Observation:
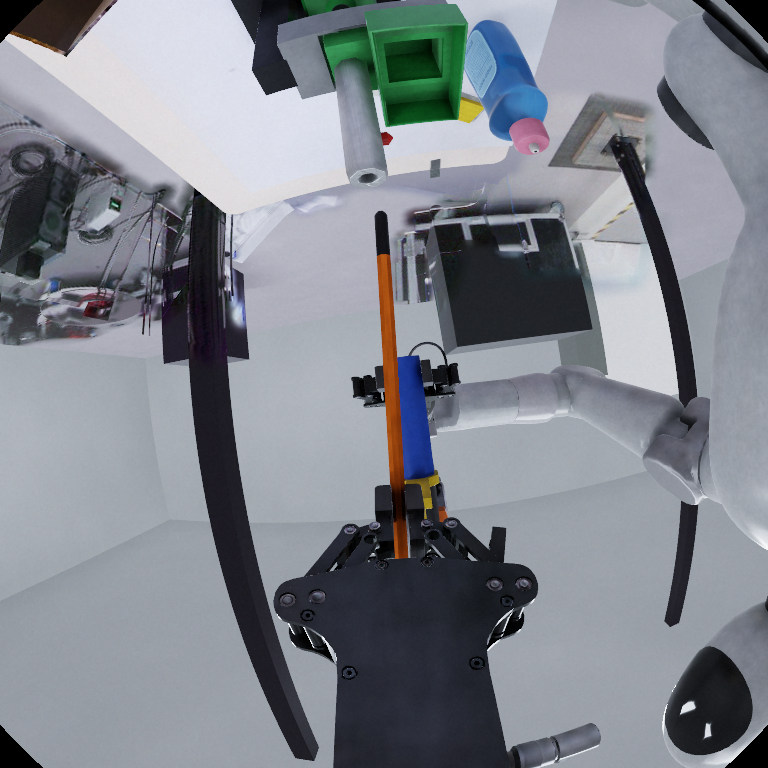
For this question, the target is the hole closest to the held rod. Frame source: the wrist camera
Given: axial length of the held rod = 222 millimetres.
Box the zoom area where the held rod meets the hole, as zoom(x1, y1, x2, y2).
zoom(310, 130, 440, 260)
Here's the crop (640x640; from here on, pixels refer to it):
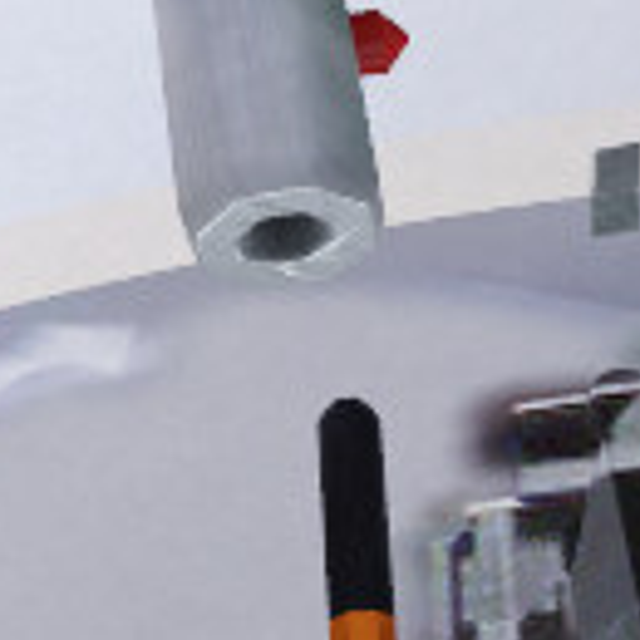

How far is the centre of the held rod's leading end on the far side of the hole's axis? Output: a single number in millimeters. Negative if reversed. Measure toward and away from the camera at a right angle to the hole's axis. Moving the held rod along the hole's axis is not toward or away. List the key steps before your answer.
Leading end at (347,404), hole at (287,241)
Gap along the axis ≈ 27.6 mm
Pushed straight in, it lands at (316,209)
Its miss has a component of 26.9 px toward the camera
Scale that way ≈ 4.6 px/mm
Offset = 26.9 / 4.6 = 5.8 mm
Final answer: -5.8

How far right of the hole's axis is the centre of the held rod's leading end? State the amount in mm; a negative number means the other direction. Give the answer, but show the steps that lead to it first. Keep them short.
Leading end at (347,404), hole at (287,241)
Gap along the axis ≈ 27.6 mm
Pushed straight in, it lands at (316,209)
Its miss has a component of 33.0 px right
Scale that way ≈ 8.53 px/mm
Offset = 33.0 / 8.53 = 3.9 mm
Final answer: 3.9

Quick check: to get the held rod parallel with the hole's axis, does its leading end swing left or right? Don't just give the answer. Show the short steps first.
Leading end at (347,404)
20 mm back along its center line: (357,561)
If it were straight, that would be at (372,563)
The difference has a component of 13.8 px left
At about 9.4 px/mm, that's 13.8 / 9.4 = 1.5 mm
Its tail end leans asin(1.5 / 20) = 4° that way, so its leading end points right
Final answer: Left

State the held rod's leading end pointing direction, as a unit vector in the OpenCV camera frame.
[-0.06, -1.00, 0.07]

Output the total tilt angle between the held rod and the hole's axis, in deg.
5

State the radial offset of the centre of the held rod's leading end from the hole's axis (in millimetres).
7.0
